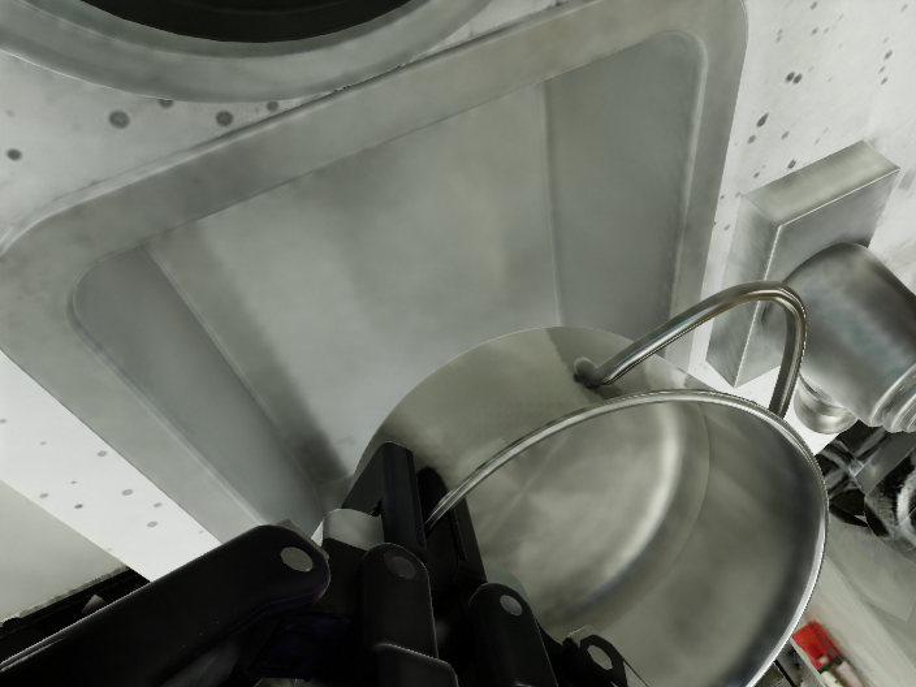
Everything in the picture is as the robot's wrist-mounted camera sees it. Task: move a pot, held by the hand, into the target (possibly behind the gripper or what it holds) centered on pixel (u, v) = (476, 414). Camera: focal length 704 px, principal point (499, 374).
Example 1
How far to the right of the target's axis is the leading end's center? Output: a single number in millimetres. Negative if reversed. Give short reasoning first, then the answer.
Leading end at (523, 489), target at (476, 414)
Gap along the axis ≈ 33.7 mm
Pushed straight in, it lands at (477, 413)
Its miss has a component of 1.5 px to the right
Scale that way ≈ 2.89 px/mm
Offset = 1.5 / 2.89 = 0.5 mm
Answer: 0.5
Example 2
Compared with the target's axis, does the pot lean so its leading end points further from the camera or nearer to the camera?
Further
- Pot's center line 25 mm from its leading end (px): (556, 537)
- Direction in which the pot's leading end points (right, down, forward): [-0.35, -0.41, 0.84]
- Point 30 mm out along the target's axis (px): (517, 481)
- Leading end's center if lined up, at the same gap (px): (522, 491)
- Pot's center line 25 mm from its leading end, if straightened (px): (562, 555)
